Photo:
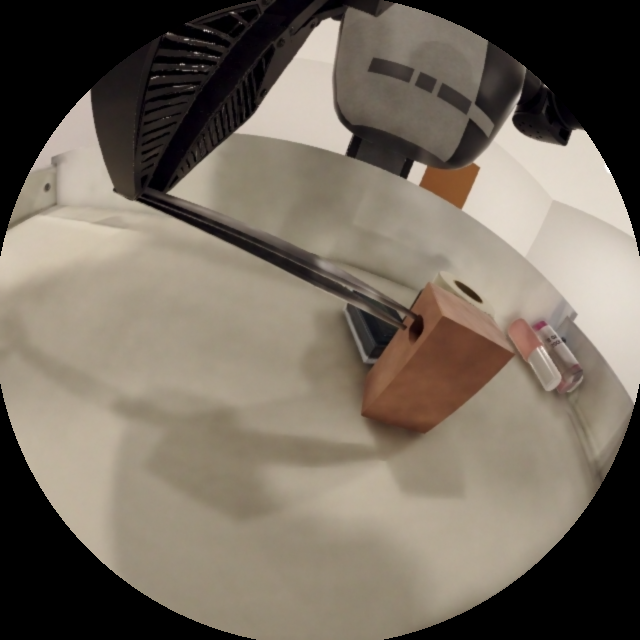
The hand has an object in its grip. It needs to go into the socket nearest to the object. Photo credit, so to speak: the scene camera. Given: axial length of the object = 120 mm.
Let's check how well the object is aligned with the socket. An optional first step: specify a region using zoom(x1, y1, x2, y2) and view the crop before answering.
zoom(310, 260, 440, 390)
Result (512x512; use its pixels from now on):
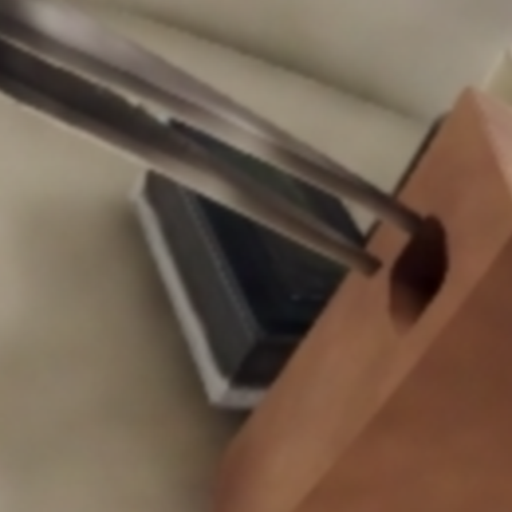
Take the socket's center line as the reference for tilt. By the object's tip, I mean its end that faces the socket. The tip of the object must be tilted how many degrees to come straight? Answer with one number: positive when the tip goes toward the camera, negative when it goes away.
+14°
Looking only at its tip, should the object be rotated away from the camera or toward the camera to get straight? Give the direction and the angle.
Toward the camera, 14°
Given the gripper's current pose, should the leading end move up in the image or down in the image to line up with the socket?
down
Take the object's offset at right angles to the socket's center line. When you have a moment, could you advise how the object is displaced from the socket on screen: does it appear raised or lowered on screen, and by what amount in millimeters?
Raised, 1 mm
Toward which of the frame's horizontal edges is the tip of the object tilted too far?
Toward the bottom edge
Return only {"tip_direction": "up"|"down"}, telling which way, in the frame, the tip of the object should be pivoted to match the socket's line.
{"tip_direction": "up"}
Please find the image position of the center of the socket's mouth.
(416, 273)
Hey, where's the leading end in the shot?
(395, 247)
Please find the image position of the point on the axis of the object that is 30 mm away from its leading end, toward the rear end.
(112, 89)
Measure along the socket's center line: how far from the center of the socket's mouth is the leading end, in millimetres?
2 mm
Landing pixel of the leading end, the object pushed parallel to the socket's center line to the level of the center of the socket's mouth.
(418, 258)
